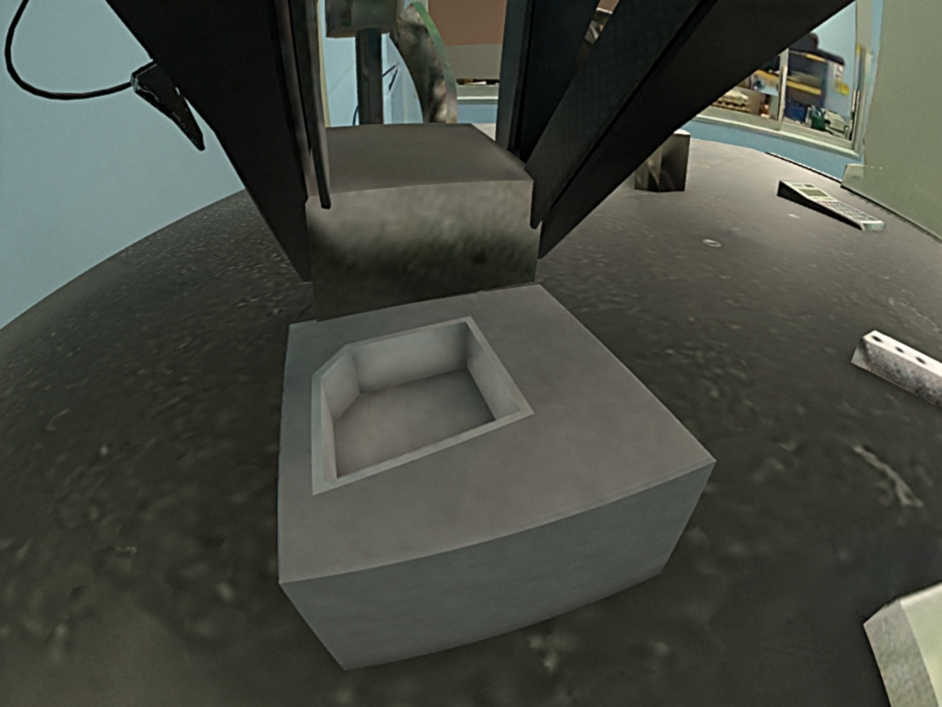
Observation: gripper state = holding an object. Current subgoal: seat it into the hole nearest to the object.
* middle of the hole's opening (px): x=408, y=385
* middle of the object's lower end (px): x=414, y=257
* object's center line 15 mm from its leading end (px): x=415, y=170

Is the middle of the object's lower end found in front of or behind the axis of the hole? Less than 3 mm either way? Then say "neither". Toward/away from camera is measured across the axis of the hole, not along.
neither
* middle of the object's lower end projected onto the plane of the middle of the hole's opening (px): x=425, y=382

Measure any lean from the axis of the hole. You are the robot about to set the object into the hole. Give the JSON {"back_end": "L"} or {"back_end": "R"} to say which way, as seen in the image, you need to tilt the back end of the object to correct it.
{"back_end": "L"}

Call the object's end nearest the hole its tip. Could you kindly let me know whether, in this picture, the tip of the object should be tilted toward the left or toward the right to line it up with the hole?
The tip should be tilted toward the right.
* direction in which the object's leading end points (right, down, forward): [-0.05, 0.84, 0.53]
